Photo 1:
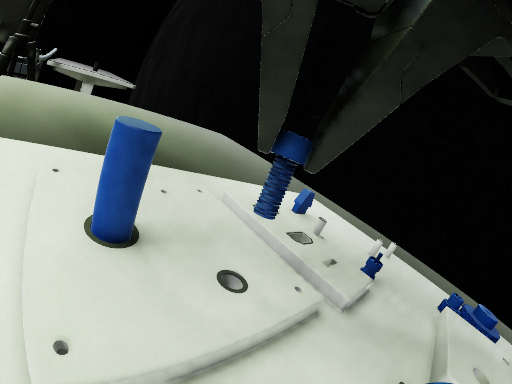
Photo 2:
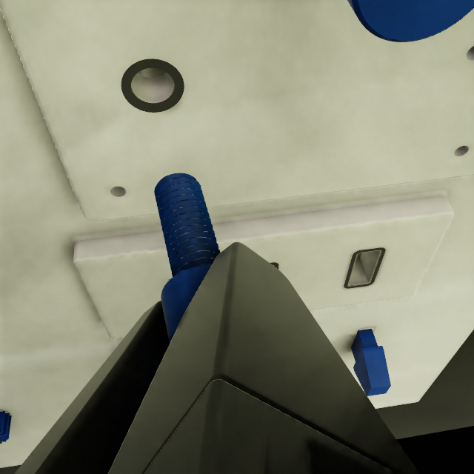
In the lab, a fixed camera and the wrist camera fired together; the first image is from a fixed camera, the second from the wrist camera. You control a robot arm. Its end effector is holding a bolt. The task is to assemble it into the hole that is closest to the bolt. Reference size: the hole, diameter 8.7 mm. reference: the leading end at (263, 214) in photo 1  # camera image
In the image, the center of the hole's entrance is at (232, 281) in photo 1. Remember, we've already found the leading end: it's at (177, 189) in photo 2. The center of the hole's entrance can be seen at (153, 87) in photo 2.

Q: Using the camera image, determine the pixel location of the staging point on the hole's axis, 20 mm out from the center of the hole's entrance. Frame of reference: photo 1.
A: (255, 238)
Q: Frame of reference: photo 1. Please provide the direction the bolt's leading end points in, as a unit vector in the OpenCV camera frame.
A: [-0.38, 0.91, 0.16]
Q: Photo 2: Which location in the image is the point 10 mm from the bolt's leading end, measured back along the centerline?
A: (188, 233)
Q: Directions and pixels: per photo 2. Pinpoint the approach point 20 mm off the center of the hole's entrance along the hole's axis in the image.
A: (157, 152)
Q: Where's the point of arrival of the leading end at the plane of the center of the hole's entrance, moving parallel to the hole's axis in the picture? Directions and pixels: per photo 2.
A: (167, 93)
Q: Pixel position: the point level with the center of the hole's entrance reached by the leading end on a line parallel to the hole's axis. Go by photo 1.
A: (231, 275)
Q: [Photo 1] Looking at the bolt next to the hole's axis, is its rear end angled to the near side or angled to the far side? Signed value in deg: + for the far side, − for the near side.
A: 5
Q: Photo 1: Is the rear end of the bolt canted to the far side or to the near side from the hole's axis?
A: far side
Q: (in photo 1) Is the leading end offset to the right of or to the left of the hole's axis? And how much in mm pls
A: 1.2 mm left
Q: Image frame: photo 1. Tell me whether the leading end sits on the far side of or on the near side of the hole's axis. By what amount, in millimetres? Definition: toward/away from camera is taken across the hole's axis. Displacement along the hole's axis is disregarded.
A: 3.1 mm to the far side
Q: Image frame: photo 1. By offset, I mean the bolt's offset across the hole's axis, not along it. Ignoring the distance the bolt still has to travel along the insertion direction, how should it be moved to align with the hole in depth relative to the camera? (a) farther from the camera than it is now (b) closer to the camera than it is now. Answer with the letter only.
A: b
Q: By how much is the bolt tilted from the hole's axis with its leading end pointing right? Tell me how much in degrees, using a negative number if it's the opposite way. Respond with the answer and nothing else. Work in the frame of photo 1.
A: 4
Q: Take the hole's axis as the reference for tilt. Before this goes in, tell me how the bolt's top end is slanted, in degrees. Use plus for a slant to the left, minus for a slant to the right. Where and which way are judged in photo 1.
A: +4°
